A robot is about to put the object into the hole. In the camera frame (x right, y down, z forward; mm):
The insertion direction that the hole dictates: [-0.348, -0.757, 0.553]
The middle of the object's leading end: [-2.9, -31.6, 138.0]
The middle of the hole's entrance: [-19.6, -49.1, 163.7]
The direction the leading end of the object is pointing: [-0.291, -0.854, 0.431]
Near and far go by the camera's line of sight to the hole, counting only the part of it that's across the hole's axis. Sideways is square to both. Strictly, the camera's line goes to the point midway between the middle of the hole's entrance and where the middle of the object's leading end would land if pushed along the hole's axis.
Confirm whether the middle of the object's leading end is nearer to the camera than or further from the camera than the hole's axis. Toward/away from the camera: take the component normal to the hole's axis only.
Nearer
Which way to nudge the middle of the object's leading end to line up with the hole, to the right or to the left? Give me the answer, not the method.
Left
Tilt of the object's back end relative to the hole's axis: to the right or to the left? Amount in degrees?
Left, 6°
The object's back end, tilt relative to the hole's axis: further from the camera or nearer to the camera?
Further
